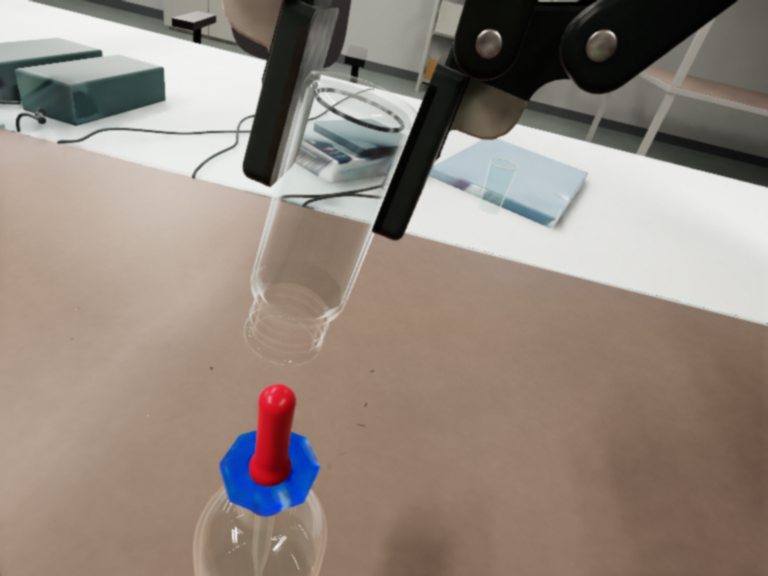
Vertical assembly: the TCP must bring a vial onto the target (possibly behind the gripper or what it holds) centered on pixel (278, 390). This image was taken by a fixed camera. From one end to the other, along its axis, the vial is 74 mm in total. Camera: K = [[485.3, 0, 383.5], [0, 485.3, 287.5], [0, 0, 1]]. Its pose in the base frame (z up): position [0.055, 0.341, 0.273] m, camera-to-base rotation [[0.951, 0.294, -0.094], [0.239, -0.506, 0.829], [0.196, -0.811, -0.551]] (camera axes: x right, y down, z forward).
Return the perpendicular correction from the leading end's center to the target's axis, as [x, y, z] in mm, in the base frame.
[-1.1, 4.6, 0.0]

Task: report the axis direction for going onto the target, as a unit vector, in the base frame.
[0.00, 0.00, -1.00]

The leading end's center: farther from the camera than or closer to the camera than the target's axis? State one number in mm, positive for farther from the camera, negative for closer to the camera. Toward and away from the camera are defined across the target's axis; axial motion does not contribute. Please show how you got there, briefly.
Leading end at (282, 338), target at (278, 390)
Gap along the axis ≈ 27.6 mm
Pushed straight on, it lands at (276, 401)
Its miss has a component of 10.7 px closer to the camera
Scale that way ≈ 2.28 px/mm
Offset = 10.7 / 2.28 = 4.7 mm
Answer: -4.7

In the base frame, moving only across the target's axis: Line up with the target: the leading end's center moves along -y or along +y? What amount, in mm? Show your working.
Move right ≈ 0.5 mm, along [0.94, 0.34, 0.00]
Move farther from the camera ≈ 4.7 mm, along [-0.34, 0.94, 0.00]
y: 0.5 × 0.34 + 4.7 × 0.94 = 4.6 mm
Answer: +y, 4.6 mm

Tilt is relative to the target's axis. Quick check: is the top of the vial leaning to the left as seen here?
No.

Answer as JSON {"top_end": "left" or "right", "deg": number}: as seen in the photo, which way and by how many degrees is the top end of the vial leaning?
{"top_end": "right", "deg": 9}

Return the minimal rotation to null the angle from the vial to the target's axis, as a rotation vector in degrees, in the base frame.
[3, -9, 0]

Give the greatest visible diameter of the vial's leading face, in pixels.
79 px

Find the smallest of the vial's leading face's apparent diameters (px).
52 px

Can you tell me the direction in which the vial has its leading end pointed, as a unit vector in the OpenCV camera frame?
[-0.35, 0.78, 0.52]

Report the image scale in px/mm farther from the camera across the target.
2.2

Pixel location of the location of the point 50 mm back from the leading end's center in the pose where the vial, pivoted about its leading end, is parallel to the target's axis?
(299, 182)
